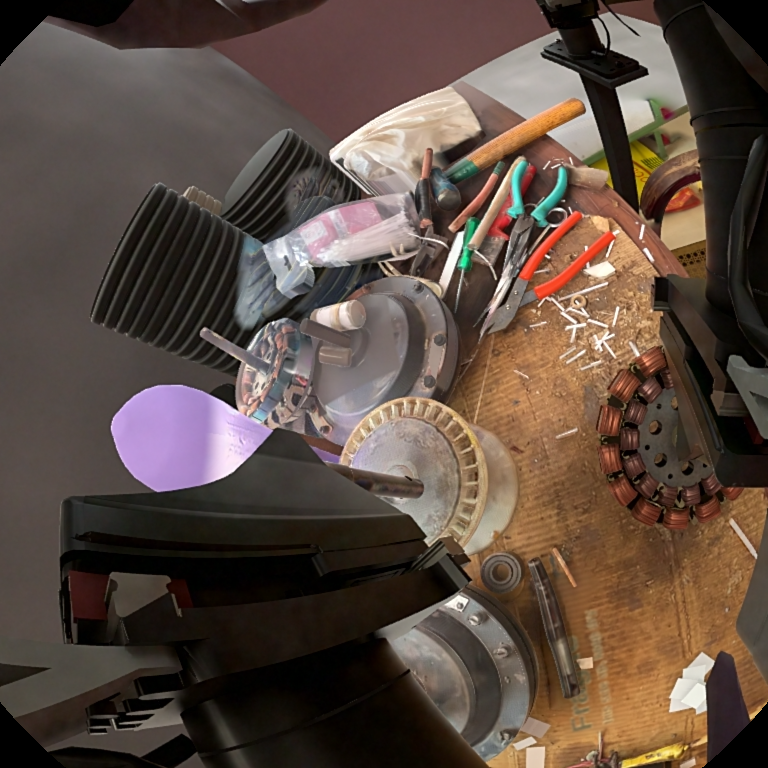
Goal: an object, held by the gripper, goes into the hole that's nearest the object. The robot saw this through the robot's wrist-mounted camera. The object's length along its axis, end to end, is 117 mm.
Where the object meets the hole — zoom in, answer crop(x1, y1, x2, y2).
crop(350, 430, 490, 570)
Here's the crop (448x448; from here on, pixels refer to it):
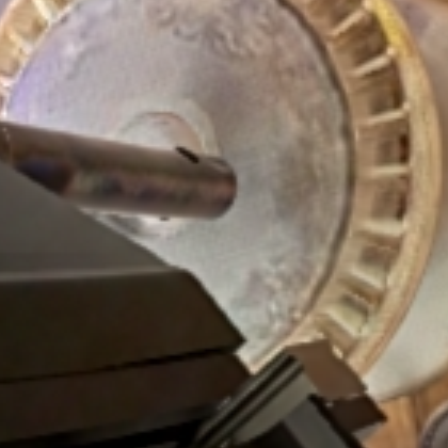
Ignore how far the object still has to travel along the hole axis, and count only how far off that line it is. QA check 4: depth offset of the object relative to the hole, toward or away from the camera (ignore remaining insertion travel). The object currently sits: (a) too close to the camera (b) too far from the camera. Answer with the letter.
a
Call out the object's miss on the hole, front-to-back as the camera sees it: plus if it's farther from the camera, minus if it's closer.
-15.1 mm
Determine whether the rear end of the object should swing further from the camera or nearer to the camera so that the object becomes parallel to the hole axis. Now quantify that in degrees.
nearer, 1°
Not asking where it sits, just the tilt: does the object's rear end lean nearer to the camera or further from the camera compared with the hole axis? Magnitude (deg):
further, 1°
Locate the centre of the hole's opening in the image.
[154, 172]
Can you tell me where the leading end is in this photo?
[210, 188]
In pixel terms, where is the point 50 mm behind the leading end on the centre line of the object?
[52, 168]
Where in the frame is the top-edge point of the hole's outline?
[161, 110]
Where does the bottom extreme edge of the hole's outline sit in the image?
[146, 234]
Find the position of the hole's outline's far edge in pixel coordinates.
[104, 167]
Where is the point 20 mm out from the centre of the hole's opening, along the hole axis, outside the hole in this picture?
[96, 165]
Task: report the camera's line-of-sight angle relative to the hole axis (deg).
36°
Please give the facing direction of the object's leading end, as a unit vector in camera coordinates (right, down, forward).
[0.62, 0.30, 0.72]
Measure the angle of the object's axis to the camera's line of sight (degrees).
34°
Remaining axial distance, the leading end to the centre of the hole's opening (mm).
0.2 mm
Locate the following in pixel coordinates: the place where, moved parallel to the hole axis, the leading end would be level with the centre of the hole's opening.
[210, 188]
